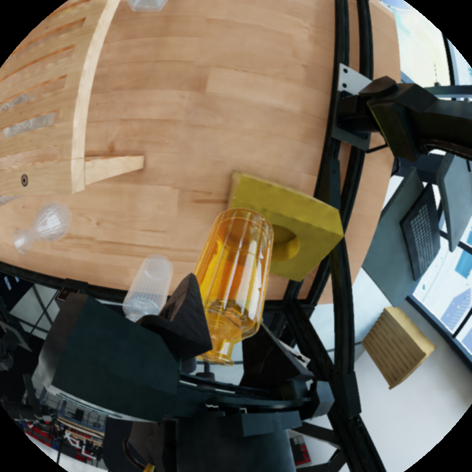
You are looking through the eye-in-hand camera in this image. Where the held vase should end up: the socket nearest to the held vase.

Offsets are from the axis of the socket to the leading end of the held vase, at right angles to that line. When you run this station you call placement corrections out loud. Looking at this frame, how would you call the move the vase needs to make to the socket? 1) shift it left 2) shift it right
2
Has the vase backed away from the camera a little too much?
No
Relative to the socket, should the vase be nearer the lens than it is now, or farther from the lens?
Farther
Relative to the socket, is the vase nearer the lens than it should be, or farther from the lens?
Nearer
